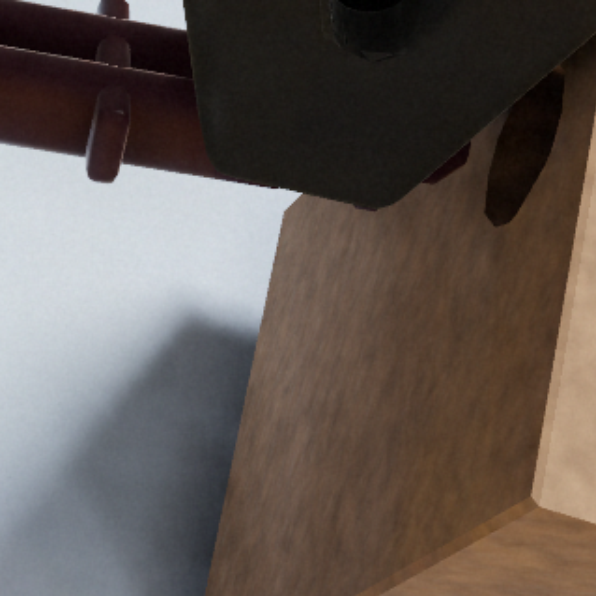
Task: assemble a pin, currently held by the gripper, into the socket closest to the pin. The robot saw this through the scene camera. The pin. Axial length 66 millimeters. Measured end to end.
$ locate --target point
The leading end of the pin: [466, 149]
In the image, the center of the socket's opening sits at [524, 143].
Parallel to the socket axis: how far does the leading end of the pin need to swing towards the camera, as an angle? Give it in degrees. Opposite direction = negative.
-4
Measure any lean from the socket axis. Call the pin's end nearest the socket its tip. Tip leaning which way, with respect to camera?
Toward the camera.
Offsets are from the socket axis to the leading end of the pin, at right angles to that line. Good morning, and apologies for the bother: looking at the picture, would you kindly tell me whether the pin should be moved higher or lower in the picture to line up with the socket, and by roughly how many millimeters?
Higher, by 1.8 mm
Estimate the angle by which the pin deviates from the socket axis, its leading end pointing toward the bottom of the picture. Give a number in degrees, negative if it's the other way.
-9
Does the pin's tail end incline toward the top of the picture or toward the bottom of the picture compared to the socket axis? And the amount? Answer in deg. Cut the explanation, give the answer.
9° down
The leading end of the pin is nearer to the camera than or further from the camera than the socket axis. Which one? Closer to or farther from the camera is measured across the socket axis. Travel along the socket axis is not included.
Further
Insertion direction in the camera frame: [0.90, 0.27, 0.35]
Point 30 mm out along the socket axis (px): [138, 6]
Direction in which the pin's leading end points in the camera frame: [0.96, 0.13, 0.26]
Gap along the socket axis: 2.5 mm
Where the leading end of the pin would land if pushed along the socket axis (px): [496, 160]
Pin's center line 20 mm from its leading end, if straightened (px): [217, 61]
